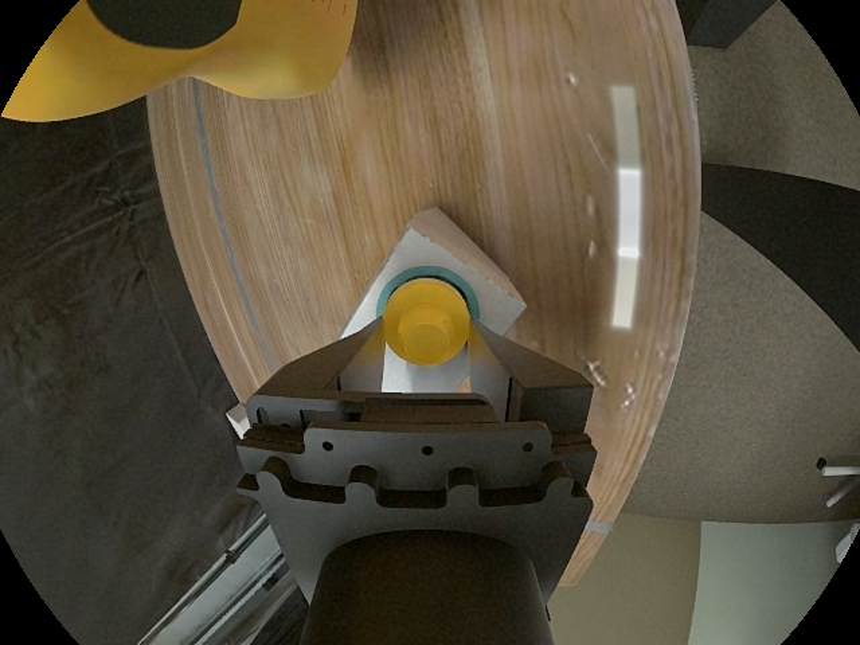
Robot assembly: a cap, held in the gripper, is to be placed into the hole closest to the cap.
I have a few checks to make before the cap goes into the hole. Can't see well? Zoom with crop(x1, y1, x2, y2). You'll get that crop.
crop(350, 240, 530, 420)
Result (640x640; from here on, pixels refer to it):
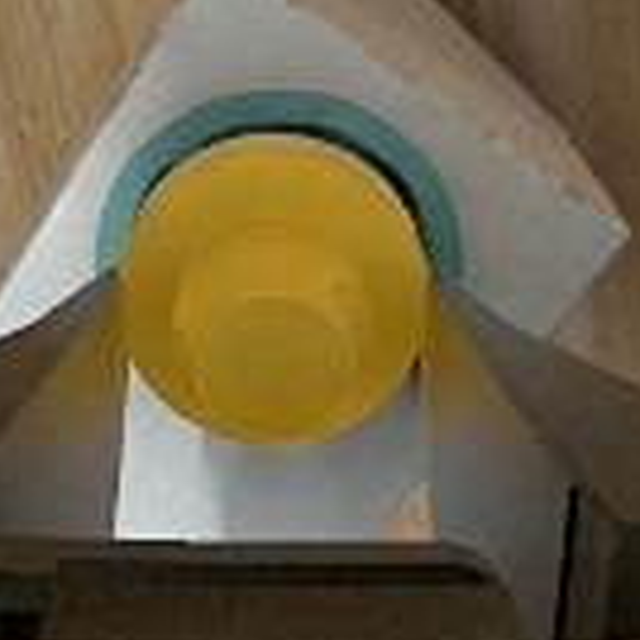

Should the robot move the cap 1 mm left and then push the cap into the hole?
No. That move goes the wrong way. Swing the cap's rear end 6.5° away from the camera, pivoting on its leading end. Move the cap 1 mm right. Then push it straight in.
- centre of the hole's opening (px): (278, 267)
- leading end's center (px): (273, 280)
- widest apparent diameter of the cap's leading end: 298 px
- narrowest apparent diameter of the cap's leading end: 281 px
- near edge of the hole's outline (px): (278, 119)
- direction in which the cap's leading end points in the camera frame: [0.00, -0.33, 0.94]
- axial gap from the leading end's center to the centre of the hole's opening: 3 mm
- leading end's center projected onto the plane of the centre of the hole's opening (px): (273, 270)
